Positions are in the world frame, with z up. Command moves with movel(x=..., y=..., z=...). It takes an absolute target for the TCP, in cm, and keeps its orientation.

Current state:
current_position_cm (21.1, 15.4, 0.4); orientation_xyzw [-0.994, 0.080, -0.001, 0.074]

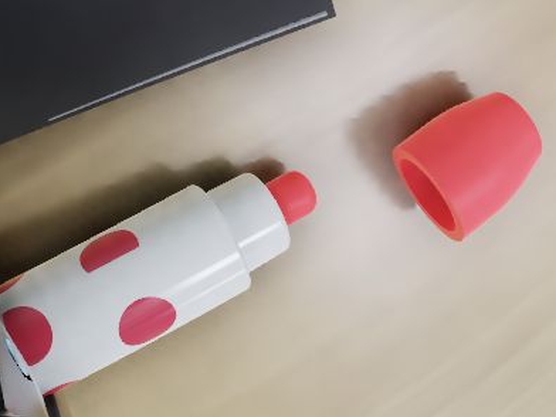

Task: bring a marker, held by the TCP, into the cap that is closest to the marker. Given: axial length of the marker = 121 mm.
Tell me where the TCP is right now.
(21.1, 15.4, 0.4)
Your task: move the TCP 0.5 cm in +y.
movel(x=21.1, y=15.9, z=0.4)
